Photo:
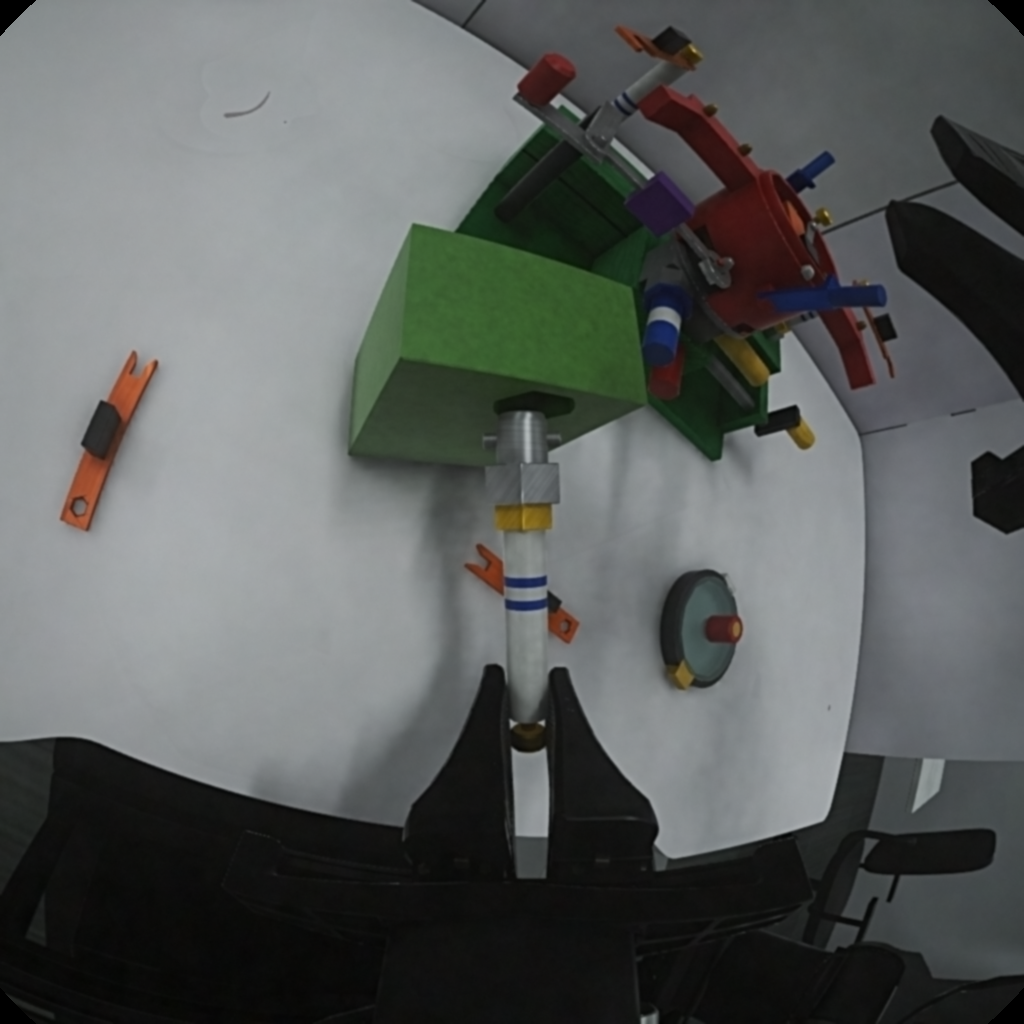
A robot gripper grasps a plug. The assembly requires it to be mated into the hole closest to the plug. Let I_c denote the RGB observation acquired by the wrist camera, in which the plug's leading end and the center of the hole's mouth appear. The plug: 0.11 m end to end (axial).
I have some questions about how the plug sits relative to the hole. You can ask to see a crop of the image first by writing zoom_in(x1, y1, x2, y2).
zoom_in(290, 310, 710, 730)
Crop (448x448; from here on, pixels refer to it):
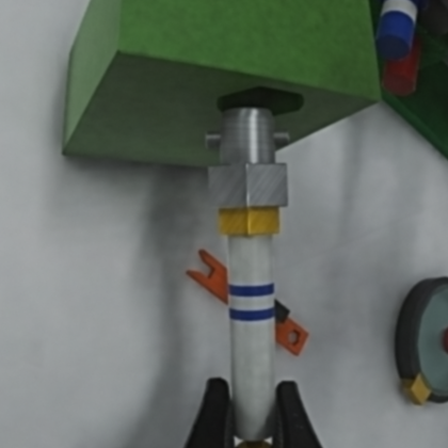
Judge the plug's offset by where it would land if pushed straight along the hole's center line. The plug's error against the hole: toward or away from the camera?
Toward
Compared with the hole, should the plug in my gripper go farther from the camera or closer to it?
It should go farther from the camera.
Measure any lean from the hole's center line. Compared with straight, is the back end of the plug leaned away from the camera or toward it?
Away from the camera
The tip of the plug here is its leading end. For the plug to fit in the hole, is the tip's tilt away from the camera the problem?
No
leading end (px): (246, 111)
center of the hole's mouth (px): (260, 103)
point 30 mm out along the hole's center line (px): (264, 203)
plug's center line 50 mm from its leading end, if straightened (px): (251, 284)
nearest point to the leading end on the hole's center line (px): (260, 113)
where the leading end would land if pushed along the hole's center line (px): (246, 102)
